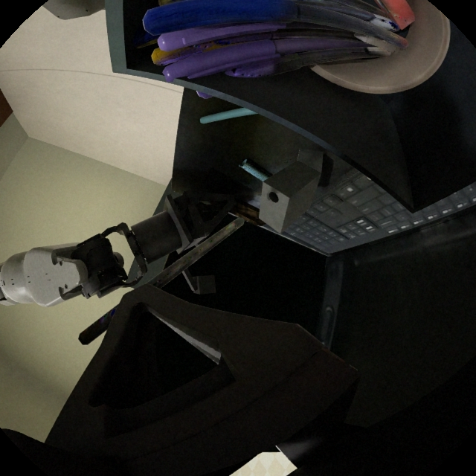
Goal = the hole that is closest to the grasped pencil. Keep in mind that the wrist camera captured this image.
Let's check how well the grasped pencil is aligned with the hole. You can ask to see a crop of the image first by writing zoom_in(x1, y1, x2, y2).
zoom_in(200, 180, 300, 280)
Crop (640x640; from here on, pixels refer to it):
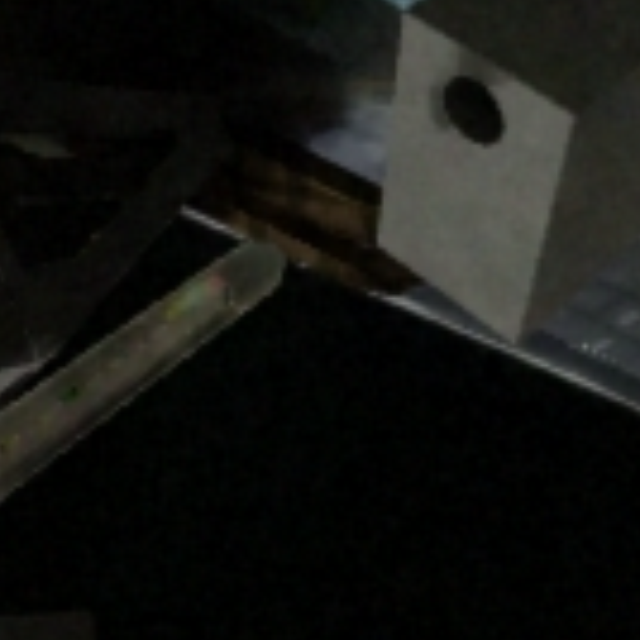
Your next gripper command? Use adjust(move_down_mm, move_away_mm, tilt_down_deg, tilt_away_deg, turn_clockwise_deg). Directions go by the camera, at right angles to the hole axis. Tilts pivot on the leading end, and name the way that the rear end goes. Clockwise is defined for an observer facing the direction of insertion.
adjust(0.2, -4.6, 0, 23, 0)
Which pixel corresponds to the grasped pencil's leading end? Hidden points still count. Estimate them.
[268, 259]
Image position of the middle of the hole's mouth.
[473, 111]
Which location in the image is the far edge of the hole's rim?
[453, 125]
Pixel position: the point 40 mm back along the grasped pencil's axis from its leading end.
[65, 407]
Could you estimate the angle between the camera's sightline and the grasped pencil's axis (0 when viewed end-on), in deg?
38 degrees
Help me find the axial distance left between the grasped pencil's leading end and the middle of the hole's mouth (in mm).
35.7 mm
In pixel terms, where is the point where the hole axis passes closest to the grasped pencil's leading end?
[284, 249]
